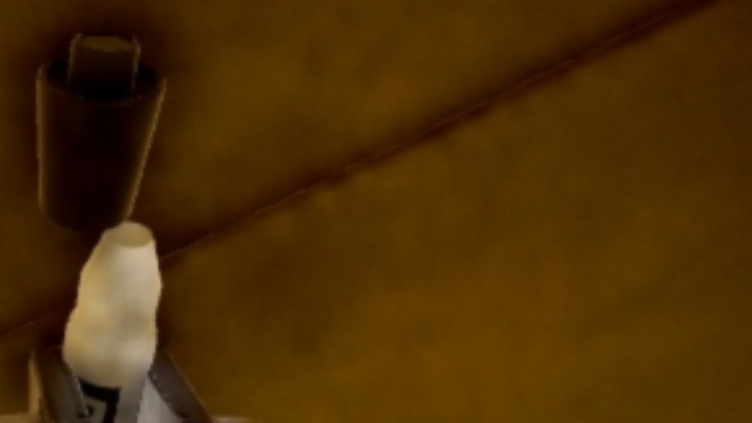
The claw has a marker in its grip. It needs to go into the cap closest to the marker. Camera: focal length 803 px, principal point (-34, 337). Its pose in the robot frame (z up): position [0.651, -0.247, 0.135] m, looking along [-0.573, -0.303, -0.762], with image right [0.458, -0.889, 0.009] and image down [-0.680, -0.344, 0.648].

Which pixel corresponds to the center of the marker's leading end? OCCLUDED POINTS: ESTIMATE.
(129, 234)
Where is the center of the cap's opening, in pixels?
(85, 206)
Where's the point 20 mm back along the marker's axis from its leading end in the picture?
(113, 323)
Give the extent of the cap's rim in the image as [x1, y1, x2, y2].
[41, 183, 129, 230]
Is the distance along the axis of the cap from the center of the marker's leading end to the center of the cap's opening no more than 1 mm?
no
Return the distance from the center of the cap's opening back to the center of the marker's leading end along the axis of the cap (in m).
0.0053
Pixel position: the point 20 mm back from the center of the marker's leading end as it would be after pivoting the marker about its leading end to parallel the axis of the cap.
(113, 323)
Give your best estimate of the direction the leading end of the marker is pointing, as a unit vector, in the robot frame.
[0.90, 0.44, 0.02]
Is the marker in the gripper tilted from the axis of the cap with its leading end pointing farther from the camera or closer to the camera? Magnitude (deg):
0°
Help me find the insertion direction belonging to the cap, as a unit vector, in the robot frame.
[0.89, 0.45, 0.01]
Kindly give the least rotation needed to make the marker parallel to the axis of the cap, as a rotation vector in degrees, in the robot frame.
[0, 0, 0]
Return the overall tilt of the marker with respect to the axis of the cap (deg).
1
